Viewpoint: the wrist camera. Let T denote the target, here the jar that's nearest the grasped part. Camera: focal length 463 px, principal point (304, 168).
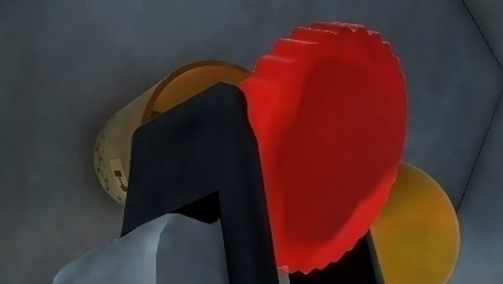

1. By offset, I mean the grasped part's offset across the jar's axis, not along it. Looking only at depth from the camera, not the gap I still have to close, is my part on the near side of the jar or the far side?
It's on the far side.
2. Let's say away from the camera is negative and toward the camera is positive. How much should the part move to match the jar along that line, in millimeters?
+1.5 mm
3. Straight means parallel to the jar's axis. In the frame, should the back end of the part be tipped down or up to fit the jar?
up
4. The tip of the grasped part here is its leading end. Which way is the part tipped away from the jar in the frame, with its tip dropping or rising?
rising
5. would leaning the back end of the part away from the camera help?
no
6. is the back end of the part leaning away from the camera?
yes
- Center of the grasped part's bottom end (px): (313, 147)
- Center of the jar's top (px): (225, 146)
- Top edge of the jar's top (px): (213, 59)
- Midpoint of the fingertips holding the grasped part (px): (264, 159)
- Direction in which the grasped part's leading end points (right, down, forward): [-0.74, -0.27, 0.62]
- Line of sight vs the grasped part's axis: 52°
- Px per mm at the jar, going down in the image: 3.9
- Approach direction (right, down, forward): [-0.64, 0.04, 0.77]
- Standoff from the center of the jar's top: 32.5 mm
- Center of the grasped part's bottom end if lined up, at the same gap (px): (306, 135)
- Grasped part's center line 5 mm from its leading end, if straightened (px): (329, 145)
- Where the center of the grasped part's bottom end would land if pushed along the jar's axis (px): (232, 156)
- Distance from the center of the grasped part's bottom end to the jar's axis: 3.0 mm
